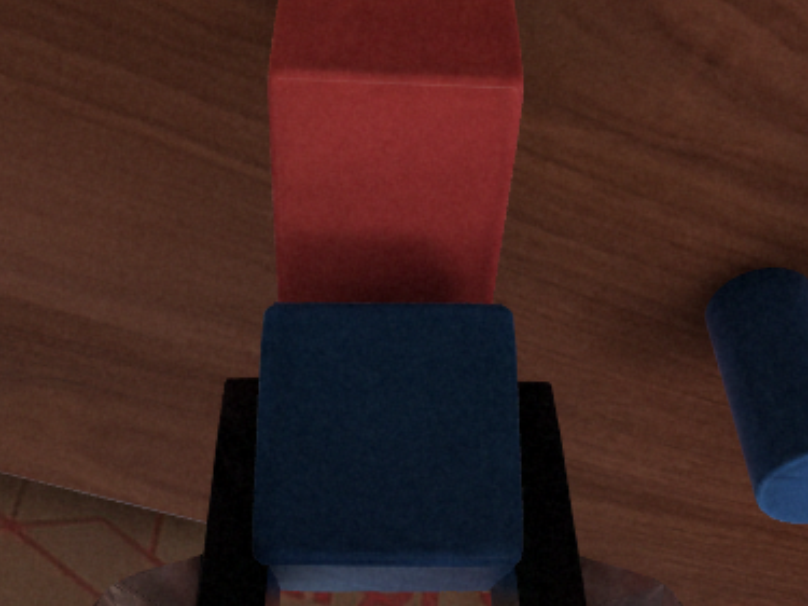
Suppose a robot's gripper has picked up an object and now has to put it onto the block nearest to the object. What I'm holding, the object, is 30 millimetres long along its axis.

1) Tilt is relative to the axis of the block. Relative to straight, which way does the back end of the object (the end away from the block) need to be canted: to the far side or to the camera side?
Camera side

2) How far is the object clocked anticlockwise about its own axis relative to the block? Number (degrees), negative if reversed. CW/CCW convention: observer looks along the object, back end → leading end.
2

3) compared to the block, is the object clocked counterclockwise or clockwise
counterclockwise

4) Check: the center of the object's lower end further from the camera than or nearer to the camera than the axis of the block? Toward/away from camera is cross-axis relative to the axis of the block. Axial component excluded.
Further

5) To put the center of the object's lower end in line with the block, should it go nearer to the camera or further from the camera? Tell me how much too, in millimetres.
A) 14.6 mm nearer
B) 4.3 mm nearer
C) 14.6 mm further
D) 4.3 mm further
B

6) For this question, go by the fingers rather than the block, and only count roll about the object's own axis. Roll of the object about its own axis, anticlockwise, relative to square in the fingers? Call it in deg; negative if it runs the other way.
1

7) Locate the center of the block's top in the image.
[387, 274]

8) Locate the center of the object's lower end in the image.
[387, 339]

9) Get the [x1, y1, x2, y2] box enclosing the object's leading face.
[259, 297, 516, 373]

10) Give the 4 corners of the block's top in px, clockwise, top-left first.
[263, 73], [527, 83], [477, 421], [282, 416]

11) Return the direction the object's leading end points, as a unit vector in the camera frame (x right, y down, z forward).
[0.00, -0.94, 0.35]

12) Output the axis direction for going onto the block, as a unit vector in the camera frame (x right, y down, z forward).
[-0.01, -0.71, 0.70]

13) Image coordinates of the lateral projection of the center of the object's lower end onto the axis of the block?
[386, 316]

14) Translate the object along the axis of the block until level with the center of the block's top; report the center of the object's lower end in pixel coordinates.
[387, 297]

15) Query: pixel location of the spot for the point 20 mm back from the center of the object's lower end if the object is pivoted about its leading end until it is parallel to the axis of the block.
[386, 464]
